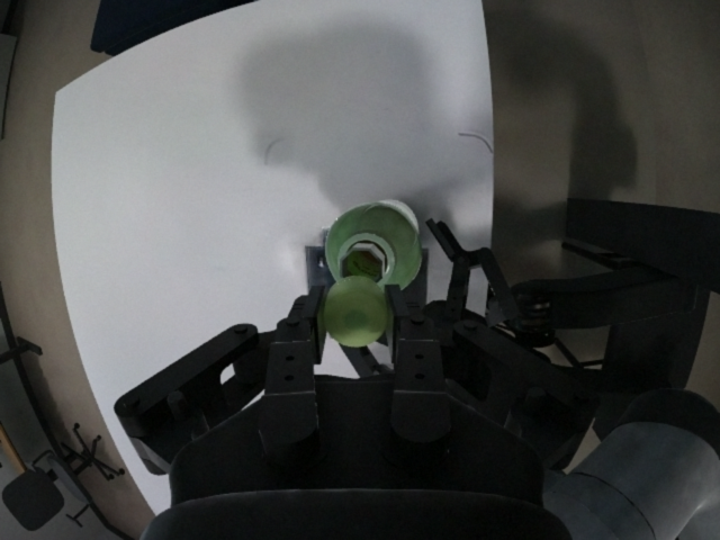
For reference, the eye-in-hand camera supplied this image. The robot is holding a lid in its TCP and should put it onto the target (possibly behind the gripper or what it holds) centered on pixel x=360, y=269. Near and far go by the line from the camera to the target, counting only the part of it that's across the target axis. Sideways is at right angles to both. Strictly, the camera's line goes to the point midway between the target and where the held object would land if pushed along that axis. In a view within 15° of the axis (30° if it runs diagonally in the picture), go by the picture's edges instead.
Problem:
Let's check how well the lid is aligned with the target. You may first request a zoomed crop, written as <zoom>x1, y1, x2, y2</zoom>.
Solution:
<zoom>280, 210, 430, 360</zoom>
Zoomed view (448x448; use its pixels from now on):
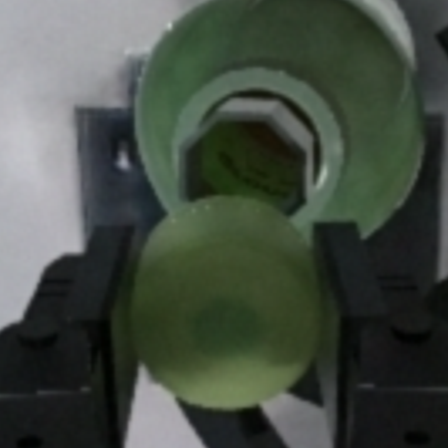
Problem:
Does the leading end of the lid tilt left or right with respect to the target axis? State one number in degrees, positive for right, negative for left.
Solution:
-10
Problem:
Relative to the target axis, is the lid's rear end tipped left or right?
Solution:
right
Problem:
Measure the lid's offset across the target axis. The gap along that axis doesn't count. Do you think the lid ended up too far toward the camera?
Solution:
No
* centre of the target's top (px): [241, 175]
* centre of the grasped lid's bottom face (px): [226, 281]
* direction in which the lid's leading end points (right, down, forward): [-0.01, -0.29, 0.96]
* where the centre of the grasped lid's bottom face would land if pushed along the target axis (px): [240, 254]
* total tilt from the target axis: 10 deg
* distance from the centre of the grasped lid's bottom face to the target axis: 0.0143 m
